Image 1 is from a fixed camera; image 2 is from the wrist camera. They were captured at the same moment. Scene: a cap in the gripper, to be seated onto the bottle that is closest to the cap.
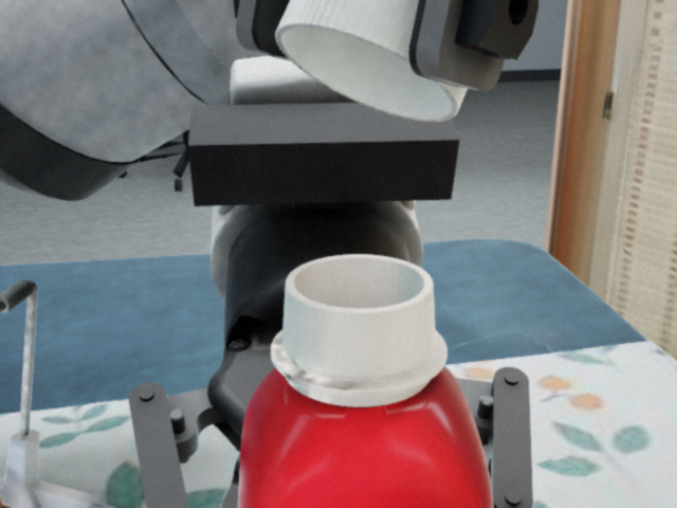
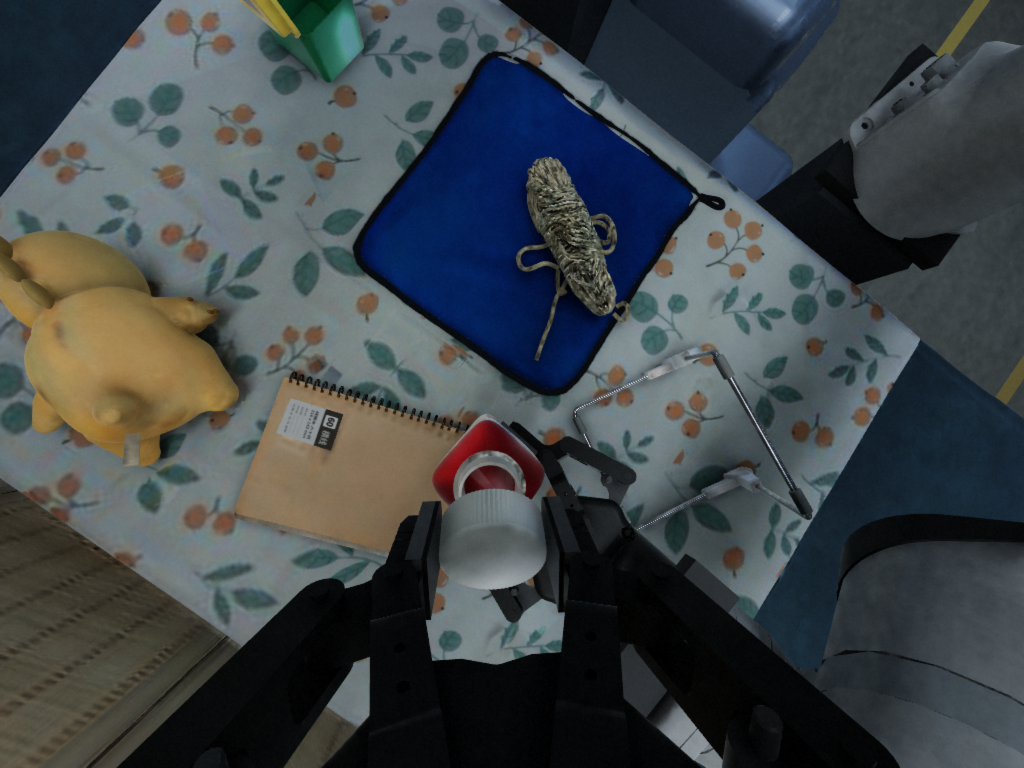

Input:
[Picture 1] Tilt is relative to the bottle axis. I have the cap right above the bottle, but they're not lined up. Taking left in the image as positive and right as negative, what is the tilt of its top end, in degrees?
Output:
-22°
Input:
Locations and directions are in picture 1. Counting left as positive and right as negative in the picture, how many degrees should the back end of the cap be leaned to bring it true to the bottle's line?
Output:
22°
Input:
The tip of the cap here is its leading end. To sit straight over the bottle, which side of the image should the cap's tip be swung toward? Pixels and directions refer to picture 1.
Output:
Right
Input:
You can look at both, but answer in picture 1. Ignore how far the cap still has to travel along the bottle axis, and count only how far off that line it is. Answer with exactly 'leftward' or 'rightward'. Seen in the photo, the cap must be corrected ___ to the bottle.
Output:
leftward
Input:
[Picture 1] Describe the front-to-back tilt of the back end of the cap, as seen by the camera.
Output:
Leaning away from the camera
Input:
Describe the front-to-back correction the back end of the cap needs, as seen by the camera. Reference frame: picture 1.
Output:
Leaning toward the camera
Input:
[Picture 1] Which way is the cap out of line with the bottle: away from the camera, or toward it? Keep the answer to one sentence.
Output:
It is out of line away from the camera.
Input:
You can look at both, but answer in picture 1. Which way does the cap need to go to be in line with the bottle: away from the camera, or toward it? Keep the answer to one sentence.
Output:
It needs to go toward the camera.
